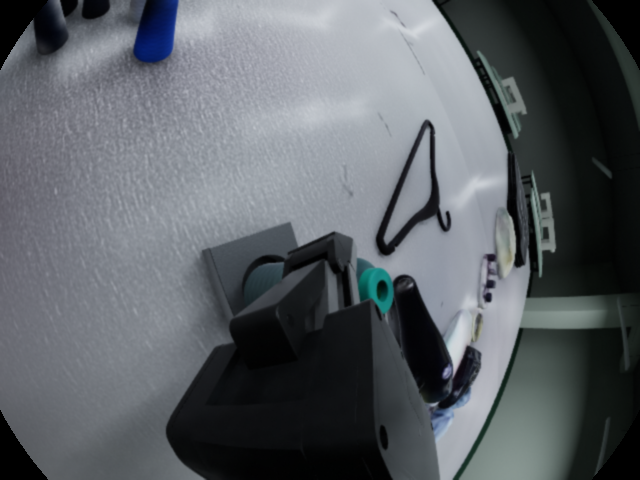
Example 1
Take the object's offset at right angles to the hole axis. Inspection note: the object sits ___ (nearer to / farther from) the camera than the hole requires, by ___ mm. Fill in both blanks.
Nearer to, 4.5 mm
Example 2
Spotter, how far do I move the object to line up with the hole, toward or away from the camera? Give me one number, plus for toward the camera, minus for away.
-4.5 mm
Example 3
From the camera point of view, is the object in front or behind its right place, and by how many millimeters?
In front, 4.5 mm
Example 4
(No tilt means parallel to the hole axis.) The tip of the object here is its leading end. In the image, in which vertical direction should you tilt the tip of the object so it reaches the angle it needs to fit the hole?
Up
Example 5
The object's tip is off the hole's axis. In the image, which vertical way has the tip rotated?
Down
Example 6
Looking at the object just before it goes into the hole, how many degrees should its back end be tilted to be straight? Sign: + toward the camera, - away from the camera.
+7°
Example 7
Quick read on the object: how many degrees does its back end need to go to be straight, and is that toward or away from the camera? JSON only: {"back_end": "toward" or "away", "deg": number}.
{"back_end": "toward", "deg": 7}
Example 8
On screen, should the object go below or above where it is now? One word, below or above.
above
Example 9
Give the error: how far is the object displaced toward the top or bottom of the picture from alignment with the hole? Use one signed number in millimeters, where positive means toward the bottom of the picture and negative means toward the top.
+8.0 mm
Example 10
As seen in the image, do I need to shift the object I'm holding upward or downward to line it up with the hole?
upward
